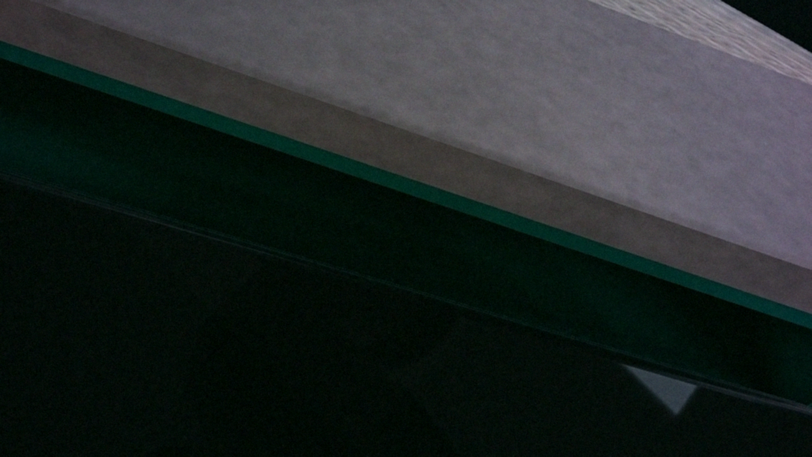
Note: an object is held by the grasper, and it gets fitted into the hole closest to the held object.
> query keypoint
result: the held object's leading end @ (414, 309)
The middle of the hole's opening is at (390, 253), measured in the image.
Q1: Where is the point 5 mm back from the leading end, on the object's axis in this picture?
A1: (402, 374)
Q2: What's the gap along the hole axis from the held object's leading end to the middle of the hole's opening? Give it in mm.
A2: 9 mm
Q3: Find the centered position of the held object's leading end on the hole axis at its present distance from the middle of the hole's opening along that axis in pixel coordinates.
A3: (370, 343)
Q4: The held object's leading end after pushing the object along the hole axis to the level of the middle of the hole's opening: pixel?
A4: (430, 217)
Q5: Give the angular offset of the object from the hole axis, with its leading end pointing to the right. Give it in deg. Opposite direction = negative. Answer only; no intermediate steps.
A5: 0
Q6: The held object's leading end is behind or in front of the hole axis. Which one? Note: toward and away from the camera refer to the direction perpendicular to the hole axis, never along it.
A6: In front
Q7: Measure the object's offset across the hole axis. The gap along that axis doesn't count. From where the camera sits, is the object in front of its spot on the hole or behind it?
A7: in front
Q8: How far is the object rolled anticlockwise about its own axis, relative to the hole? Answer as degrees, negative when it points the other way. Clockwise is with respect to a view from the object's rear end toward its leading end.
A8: +1
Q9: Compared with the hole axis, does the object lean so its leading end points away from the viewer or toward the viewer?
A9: Toward
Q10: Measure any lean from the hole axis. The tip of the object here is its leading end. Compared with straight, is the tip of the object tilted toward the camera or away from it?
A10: The tip is tilted 6° toward the camera.
